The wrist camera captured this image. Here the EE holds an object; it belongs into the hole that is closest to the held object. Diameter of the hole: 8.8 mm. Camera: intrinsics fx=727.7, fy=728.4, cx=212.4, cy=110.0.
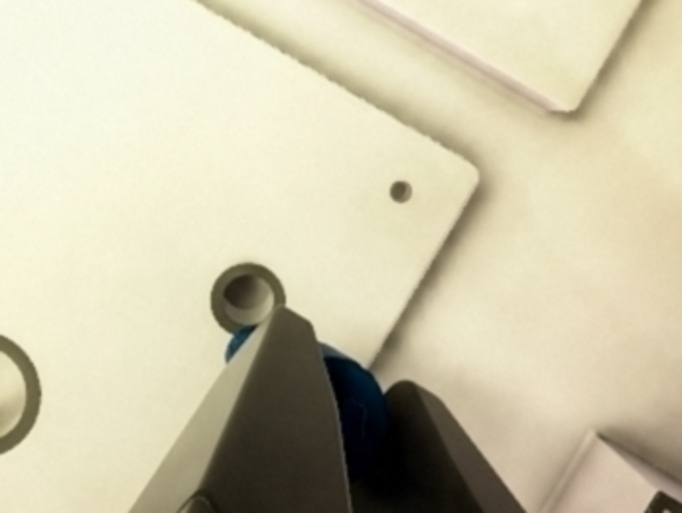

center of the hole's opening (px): (247, 300)
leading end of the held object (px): (253, 355)
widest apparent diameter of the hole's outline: 52 px
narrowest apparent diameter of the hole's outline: 51 px
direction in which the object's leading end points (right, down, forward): [-0.20, 0.10, 0.97]
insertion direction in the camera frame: [0.02, -0.01, 1.00]
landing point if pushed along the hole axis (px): (247, 302)
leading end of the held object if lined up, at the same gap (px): (253, 353)
